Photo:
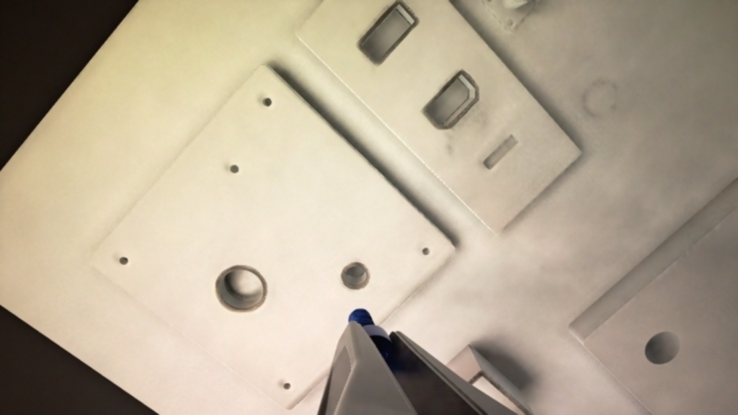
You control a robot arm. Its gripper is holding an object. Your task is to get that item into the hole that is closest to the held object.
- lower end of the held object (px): (359, 318)
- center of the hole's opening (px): (355, 276)
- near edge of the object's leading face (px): (358, 307)
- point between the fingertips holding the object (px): (368, 334)
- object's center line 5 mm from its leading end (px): (361, 324)
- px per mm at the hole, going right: 2.3
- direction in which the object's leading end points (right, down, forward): [-0.17, -0.12, 0.98]
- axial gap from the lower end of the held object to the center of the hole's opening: 0.0375 m
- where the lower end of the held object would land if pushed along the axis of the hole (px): (355, 275)
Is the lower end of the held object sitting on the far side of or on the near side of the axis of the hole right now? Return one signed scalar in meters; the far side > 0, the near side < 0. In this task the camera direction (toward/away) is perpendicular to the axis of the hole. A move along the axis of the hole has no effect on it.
-0.0003
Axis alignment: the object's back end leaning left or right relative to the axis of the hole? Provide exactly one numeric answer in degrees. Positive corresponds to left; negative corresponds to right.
-7
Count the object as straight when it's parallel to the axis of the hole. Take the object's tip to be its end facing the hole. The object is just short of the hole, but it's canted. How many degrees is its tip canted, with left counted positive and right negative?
+7°
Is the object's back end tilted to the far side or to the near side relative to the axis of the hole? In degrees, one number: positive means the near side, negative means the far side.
7
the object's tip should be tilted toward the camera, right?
yes
